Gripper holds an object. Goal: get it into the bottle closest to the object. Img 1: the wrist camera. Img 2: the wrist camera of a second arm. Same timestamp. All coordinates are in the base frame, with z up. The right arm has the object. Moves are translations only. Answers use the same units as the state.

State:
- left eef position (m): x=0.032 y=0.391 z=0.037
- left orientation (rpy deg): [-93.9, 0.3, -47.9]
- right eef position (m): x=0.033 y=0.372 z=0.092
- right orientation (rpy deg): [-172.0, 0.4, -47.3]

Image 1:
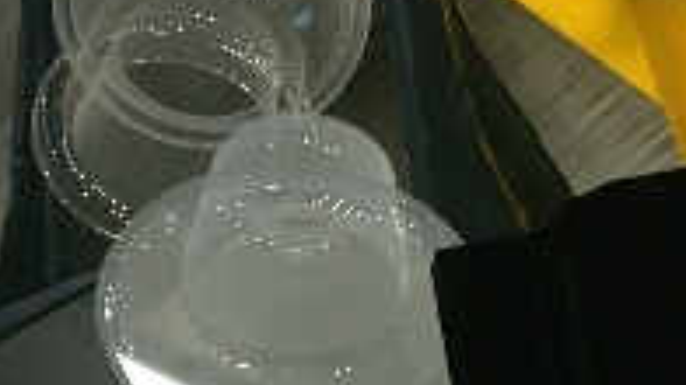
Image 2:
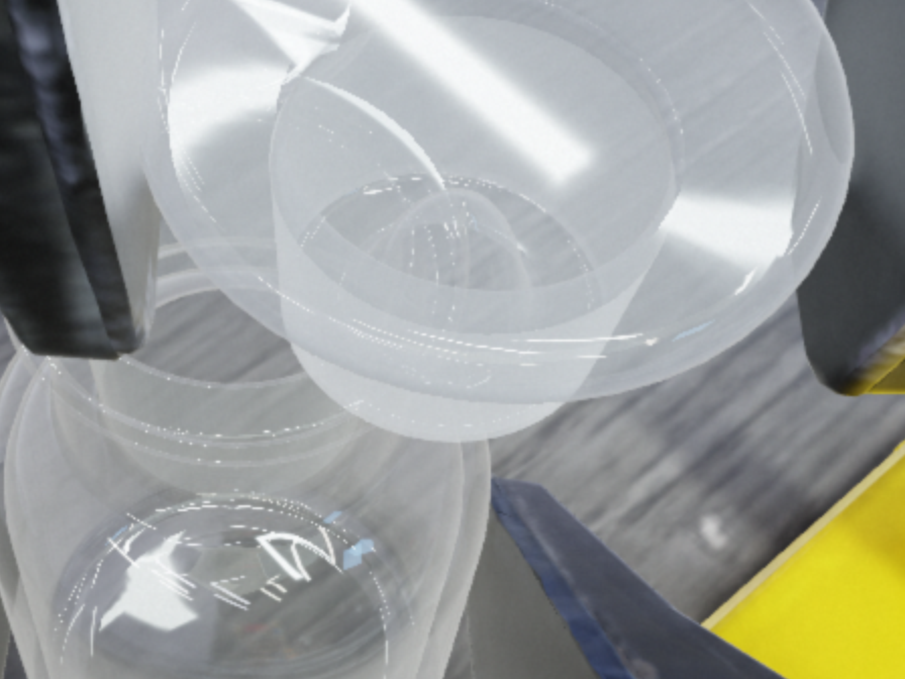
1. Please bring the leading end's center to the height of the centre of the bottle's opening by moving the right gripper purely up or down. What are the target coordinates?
x=0.033 y=0.372 z=0.090
